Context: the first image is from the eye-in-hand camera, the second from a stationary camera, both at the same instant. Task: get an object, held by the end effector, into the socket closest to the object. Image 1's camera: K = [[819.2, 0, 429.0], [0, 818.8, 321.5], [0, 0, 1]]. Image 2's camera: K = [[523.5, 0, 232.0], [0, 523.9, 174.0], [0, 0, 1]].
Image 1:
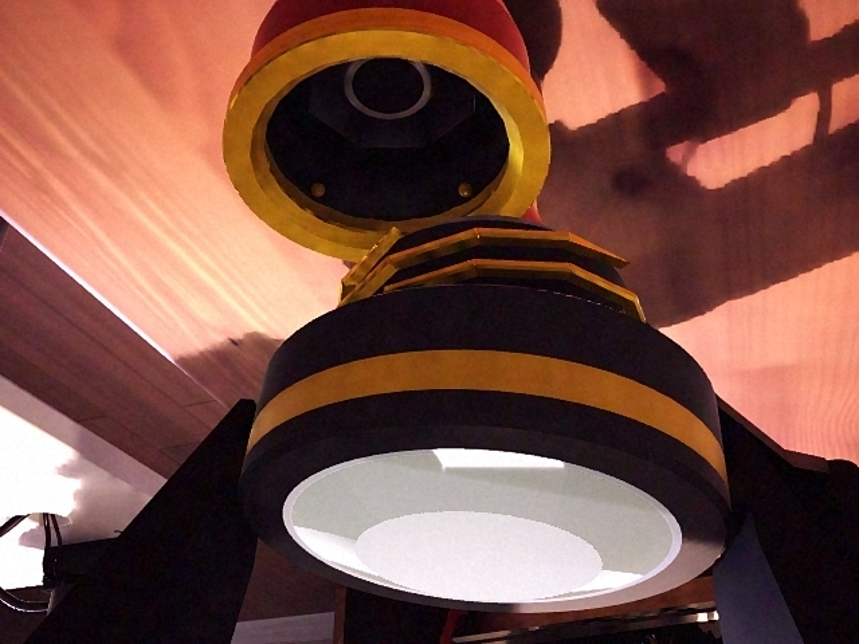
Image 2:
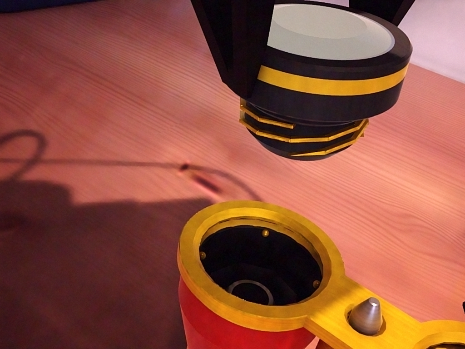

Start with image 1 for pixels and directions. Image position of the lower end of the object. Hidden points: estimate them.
[491, 285]
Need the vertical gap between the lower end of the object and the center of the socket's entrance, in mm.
33 mm
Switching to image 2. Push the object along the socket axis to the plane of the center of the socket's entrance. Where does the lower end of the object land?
[274, 218]
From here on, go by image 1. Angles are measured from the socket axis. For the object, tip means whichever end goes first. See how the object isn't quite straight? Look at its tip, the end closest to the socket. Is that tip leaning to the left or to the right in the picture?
Right
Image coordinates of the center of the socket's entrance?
[387, 166]
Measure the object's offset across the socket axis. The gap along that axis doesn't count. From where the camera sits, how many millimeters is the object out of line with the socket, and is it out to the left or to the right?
15 mm, to the right
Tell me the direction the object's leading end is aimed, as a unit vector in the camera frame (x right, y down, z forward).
[0.09, -0.81, 0.58]
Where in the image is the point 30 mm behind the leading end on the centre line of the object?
[480, 496]
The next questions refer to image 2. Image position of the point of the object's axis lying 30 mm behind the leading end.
[314, 46]
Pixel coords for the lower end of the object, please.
[298, 137]
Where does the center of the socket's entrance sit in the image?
[263, 251]
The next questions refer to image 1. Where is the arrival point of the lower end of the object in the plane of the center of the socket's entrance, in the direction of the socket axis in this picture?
[480, 112]
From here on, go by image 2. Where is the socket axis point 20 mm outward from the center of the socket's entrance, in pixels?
[277, 202]
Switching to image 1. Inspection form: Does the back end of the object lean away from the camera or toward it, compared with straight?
The back end leans 2.2° toward the camera.
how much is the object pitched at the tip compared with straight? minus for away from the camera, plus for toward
-2.2°
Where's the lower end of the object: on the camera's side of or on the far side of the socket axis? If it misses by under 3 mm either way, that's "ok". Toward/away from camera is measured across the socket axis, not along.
Camera's side
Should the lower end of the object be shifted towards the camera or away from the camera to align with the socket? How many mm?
Away, 11 mm
